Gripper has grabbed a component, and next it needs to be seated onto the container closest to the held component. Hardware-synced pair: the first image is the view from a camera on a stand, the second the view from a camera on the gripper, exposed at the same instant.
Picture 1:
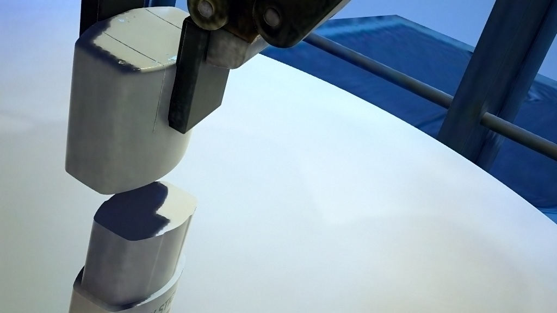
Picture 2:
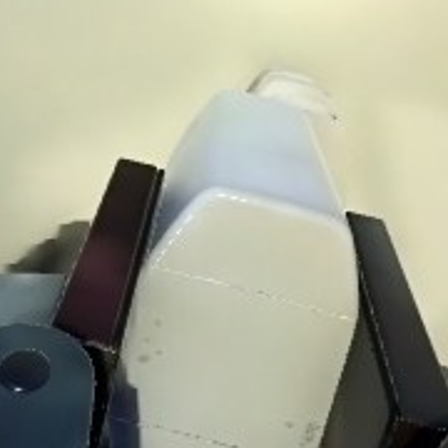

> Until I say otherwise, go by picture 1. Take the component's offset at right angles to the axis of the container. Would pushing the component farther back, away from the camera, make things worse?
Yes

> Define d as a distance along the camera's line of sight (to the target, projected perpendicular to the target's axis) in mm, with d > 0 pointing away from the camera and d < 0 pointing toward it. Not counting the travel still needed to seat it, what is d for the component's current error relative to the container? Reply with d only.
6.0

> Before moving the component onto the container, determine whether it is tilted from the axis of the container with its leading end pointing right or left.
right

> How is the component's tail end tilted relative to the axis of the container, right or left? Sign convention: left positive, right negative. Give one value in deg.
2

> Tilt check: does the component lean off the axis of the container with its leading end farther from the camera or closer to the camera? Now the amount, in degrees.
10 degrees farther

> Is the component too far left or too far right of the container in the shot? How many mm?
Left, 10.1 mm

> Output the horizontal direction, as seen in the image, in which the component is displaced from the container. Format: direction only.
left

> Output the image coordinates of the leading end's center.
[131, 152]

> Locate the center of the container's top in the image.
[149, 207]

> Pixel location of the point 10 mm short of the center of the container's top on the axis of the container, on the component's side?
[155, 183]

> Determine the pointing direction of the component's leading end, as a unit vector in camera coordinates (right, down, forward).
[-0.28, 0.77, 0.57]

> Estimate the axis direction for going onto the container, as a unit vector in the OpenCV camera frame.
[-0.29, 0.86, 0.42]

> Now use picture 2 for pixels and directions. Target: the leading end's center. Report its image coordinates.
[232, 204]

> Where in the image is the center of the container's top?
[286, 199]

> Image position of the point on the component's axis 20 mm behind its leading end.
[231, 261]

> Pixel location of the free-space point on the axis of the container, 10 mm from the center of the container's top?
[289, 212]

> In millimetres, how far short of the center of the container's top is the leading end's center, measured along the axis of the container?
15.9 mm

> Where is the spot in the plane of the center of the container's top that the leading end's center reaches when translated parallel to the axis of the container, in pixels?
[235, 184]

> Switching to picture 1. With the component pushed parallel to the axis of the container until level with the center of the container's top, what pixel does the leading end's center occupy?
[122, 192]
